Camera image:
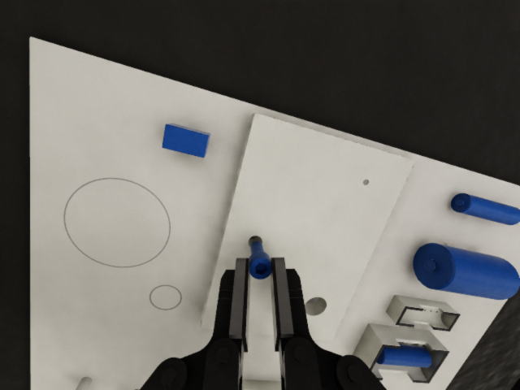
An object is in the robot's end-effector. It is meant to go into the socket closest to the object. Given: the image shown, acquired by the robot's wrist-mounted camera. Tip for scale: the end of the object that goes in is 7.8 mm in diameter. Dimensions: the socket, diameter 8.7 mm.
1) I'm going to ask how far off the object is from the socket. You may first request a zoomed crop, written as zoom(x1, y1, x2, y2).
zoom(190, 220, 290, 320)
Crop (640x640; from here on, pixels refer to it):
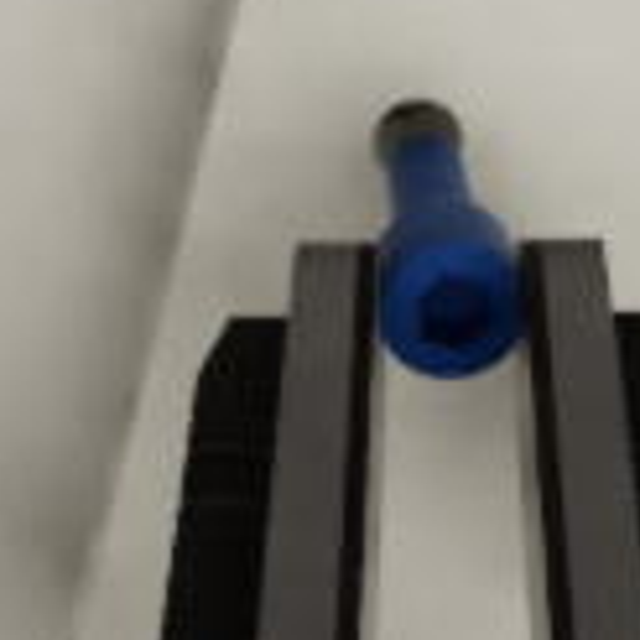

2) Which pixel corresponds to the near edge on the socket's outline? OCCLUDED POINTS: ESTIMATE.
(408, 103)

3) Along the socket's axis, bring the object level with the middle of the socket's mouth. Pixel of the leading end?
(421, 154)

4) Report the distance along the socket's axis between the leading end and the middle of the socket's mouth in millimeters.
2.8 mm

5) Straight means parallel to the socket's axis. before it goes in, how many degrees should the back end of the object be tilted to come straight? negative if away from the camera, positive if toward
-6°

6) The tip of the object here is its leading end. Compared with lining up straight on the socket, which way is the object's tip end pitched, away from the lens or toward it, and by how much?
Away from the lens, 6°

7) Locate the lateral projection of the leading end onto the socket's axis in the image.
(420, 156)

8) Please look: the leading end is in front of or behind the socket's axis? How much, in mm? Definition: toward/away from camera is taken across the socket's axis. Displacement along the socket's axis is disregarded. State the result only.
Behind, 1.5 mm

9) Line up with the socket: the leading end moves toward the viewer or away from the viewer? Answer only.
Toward

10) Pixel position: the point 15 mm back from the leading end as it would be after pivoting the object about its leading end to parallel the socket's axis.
(443, 258)

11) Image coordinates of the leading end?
(424, 169)

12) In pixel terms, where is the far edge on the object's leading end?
(432, 205)

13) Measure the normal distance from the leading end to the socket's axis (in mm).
1.5 mm
